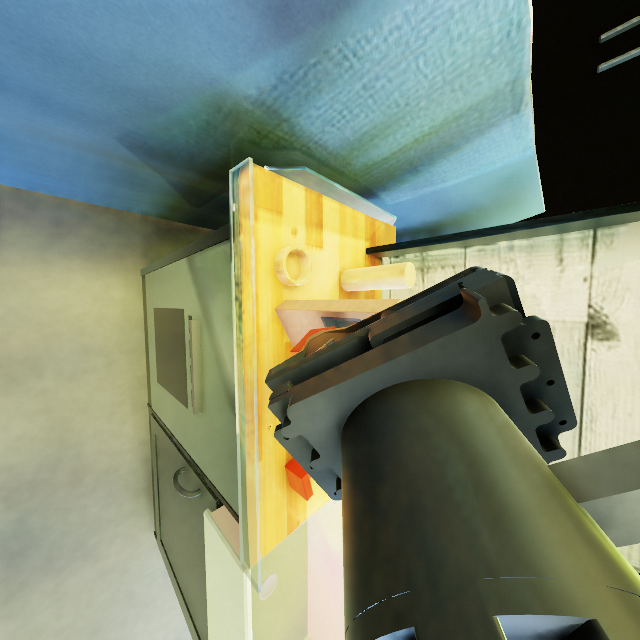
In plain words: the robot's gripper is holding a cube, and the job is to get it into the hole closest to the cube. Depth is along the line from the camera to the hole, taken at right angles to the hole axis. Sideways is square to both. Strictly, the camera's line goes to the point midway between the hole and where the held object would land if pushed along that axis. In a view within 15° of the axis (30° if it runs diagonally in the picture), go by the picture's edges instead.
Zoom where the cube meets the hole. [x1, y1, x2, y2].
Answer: [280, 300, 380, 400]
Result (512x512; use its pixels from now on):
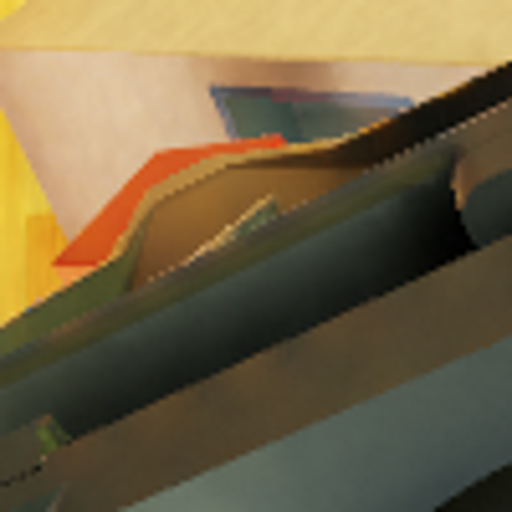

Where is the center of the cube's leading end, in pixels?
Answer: (263, 211)

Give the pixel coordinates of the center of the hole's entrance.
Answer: (338, 188)

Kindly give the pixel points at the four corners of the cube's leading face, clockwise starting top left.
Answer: (156, 148), (282, 133), (378, 279), (247, 278)

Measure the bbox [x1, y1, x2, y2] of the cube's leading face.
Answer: [156, 133, 378, 279]

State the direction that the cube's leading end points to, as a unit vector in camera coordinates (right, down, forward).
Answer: [0.58, -0.61, 0.54]

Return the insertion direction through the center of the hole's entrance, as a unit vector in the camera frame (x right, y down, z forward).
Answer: [0.60, -0.55, 0.58]

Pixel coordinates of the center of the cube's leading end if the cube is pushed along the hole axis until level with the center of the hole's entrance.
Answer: (303, 169)

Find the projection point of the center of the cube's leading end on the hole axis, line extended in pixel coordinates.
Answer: (299, 231)

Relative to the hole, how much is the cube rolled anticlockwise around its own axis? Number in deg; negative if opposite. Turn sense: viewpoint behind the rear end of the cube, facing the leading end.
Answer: +12

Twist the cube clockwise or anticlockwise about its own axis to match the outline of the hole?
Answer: clockwise

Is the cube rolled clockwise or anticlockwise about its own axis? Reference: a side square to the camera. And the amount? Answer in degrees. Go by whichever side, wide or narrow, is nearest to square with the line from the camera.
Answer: clockwise, 28°

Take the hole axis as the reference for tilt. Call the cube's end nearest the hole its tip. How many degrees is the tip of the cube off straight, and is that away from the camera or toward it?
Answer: 3°, toward the camera

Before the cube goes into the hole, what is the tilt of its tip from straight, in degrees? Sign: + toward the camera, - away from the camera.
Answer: +3°
